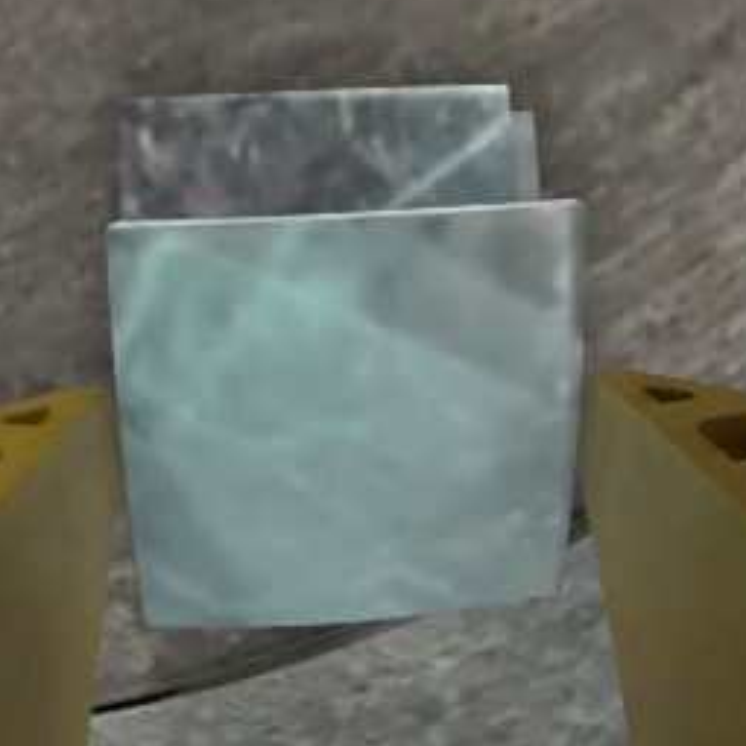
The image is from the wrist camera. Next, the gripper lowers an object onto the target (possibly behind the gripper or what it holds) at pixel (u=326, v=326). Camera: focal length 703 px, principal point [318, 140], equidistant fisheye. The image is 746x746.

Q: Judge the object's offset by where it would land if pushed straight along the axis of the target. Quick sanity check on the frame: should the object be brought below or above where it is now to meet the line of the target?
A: Above

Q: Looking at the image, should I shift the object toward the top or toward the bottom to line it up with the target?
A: Shift it toward the top of the image.

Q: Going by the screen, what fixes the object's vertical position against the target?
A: Bring it higher

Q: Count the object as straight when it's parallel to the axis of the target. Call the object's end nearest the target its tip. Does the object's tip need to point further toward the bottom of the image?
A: Yes

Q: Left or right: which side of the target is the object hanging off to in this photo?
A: right

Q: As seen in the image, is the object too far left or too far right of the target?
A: Too far right
